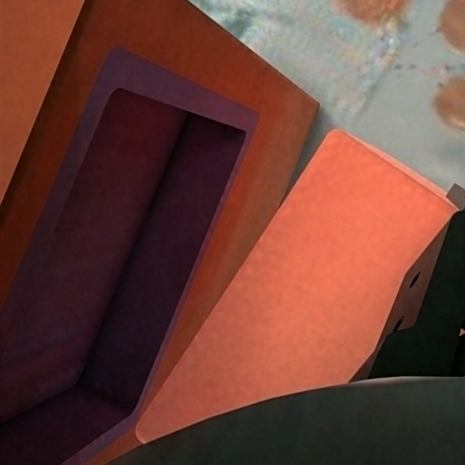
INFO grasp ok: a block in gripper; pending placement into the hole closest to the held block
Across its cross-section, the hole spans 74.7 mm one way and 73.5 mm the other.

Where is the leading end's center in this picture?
(275, 262)
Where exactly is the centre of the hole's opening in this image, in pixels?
(126, 291)
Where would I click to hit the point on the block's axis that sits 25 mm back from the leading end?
(362, 325)
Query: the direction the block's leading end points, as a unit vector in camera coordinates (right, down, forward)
[-0.81, -0.55, 0.20]
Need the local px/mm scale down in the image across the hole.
5.3
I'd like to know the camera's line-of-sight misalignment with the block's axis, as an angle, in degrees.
81°
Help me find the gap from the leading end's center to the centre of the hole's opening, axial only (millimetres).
19.4 mm
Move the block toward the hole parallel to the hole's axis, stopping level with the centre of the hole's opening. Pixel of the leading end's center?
(203, 230)
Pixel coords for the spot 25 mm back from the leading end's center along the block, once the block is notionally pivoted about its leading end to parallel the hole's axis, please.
(373, 305)
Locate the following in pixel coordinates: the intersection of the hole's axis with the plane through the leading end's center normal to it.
(214, 332)
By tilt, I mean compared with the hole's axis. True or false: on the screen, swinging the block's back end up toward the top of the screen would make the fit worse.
False
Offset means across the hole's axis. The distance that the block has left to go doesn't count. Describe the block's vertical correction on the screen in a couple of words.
Move it down
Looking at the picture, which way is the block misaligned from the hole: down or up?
Up
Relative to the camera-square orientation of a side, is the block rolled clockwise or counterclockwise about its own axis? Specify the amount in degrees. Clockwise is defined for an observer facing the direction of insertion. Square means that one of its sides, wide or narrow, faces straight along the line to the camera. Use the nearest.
Counterclockwise, 13°
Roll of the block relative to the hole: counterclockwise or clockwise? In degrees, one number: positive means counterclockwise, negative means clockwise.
1
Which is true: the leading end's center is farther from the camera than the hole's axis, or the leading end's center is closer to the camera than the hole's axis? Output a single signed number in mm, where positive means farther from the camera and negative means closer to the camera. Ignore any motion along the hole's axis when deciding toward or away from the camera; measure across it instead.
29.5
